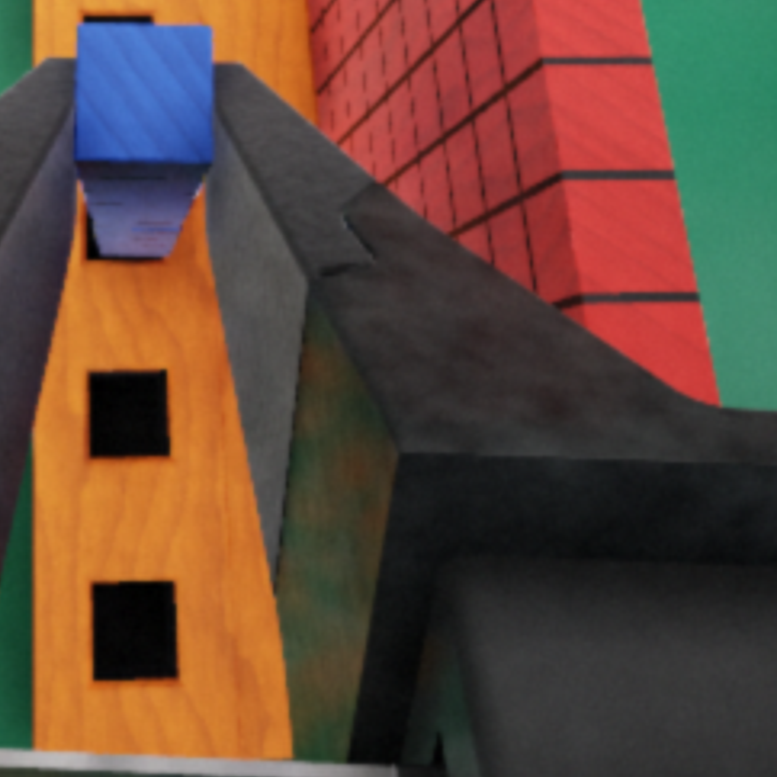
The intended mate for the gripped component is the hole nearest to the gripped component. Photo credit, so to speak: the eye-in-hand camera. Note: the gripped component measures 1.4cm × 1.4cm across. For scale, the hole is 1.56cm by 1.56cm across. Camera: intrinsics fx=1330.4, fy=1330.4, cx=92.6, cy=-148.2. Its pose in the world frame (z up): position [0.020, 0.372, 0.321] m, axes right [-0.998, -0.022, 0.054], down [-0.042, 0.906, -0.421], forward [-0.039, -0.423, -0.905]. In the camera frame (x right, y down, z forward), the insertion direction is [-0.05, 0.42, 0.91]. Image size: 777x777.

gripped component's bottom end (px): (135, 219)
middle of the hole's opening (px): (123, 220)
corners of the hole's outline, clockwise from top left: (82, 179), (162, 179), (165, 261), (83, 262)
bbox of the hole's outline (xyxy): [82, 179, 165, 262]
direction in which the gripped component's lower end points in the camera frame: [0.02, 0.35, 0.94]
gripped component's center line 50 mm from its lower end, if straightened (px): (160, 167)
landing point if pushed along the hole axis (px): (134, 222)

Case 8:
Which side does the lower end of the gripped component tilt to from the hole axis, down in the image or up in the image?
up

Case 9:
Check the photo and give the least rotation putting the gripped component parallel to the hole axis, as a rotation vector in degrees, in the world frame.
[5, -4, 0]

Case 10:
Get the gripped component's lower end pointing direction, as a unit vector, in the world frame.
[-0.08, -0.08, -0.99]

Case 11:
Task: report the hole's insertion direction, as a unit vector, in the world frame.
[0.00, 0.00, -1.00]

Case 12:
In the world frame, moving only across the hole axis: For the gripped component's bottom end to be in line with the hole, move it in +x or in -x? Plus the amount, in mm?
+x, 2.1 mm

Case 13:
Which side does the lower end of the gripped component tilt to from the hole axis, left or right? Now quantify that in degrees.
right, 4 deg

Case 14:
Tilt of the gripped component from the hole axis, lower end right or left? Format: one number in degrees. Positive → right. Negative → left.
4

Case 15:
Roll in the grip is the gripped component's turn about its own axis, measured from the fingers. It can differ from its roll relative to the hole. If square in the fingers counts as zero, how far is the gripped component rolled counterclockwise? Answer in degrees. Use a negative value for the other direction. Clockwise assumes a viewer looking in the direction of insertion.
0
